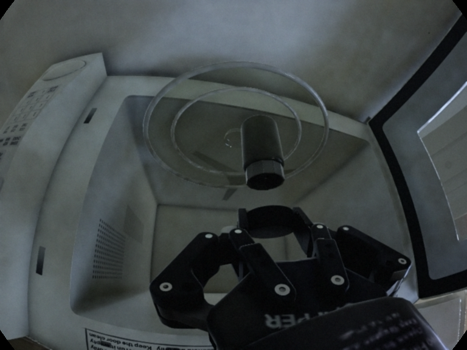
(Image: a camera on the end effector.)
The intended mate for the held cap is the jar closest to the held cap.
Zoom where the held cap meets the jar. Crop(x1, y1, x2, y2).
crop(210, 150, 330, 270)
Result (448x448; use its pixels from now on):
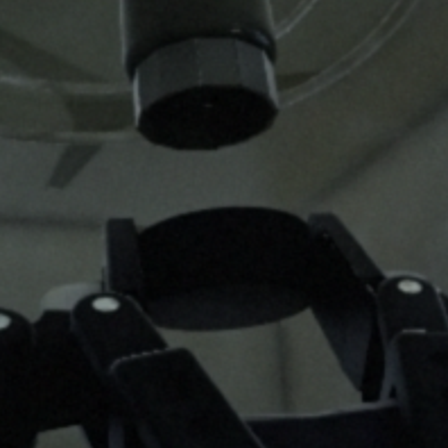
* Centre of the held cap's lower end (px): x=221, y=240
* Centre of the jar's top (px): x=207, y=120
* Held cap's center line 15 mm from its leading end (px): x=225, y=301
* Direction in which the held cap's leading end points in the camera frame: [0.00, -0.84, 0.54]
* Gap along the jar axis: 32.8 mm
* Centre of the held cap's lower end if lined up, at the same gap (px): x=220, y=243
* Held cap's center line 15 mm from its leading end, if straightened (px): x=226, y=302
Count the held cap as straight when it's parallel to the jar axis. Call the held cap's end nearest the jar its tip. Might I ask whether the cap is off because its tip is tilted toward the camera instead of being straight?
No
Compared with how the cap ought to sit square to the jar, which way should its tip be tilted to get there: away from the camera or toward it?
Toward it
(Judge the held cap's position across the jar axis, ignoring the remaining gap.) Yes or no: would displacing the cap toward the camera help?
No
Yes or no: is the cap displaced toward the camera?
Yes
